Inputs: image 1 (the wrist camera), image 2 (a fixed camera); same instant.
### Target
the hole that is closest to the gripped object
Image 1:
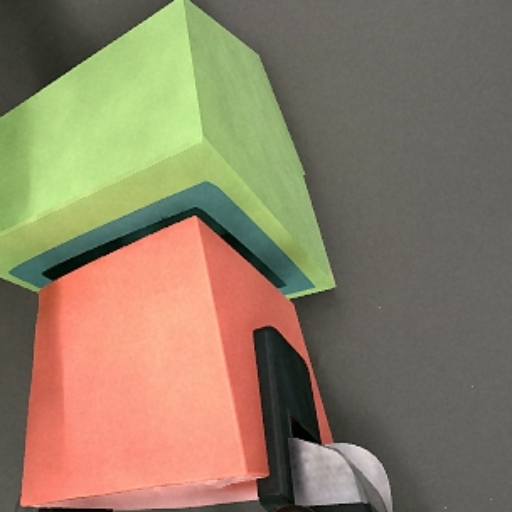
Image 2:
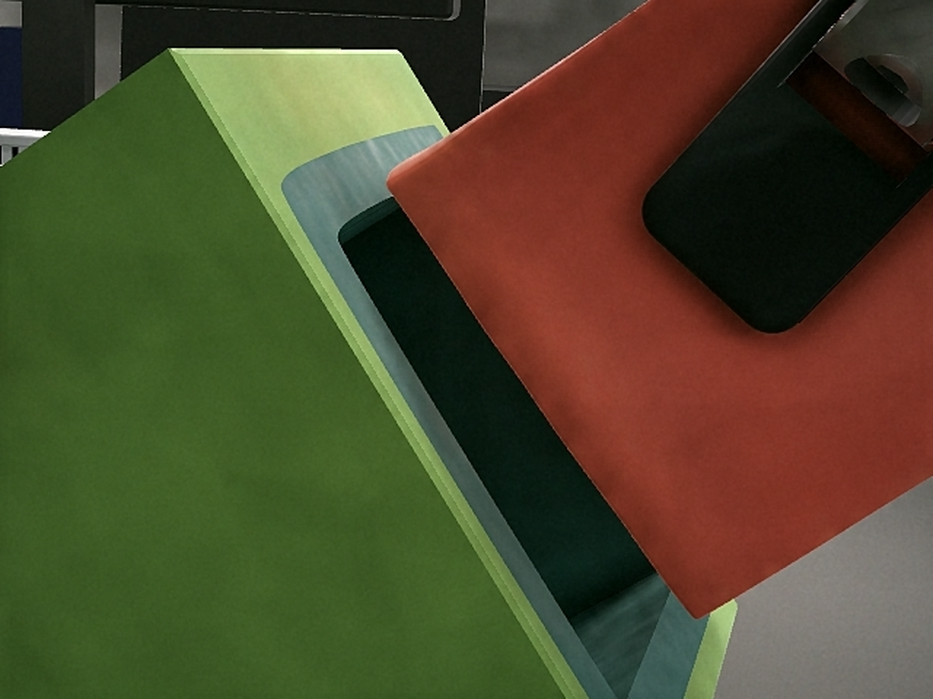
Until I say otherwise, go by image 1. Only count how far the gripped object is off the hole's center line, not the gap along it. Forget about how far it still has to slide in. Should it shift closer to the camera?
No

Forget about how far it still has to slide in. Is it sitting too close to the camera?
Yes

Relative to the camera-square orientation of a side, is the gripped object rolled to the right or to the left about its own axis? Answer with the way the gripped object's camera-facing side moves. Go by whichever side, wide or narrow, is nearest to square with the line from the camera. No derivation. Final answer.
Left

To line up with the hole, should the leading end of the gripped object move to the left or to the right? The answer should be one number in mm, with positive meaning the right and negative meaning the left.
0.1

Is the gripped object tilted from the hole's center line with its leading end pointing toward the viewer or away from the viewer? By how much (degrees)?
4.7 degrees away

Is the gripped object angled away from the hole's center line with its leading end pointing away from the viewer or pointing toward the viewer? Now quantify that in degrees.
4.7 degrees away

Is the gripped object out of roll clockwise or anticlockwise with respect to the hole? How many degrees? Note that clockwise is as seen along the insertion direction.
1.1 degrees anticlockwise

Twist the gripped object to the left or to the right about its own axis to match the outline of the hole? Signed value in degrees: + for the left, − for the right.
-1.1
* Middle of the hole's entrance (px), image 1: [166, 278]
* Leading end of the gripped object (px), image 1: [166, 295]
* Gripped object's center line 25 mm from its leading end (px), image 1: [172, 373]
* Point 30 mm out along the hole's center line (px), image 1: [171, 368]
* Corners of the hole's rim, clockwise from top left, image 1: [30, 271], [199, 205], [288, 285], [146, 322]
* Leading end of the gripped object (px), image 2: [565, 353]
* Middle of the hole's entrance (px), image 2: [526, 407]
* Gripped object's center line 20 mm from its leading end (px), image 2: [691, 266]
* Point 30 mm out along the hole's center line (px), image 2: [724, 292]
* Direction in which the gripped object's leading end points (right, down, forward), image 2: [-0.79, 0.56, 0.24]
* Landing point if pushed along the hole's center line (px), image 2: [515, 382]
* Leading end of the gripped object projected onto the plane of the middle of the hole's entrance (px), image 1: [165, 274]

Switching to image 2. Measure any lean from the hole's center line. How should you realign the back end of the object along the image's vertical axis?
Tilt it down

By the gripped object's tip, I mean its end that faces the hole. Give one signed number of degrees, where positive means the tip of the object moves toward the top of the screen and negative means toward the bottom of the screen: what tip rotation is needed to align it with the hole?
4.1

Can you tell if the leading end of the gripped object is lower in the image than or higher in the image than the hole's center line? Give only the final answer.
Higher

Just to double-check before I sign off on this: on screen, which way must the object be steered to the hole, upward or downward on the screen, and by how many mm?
Downward, 3.5 mm
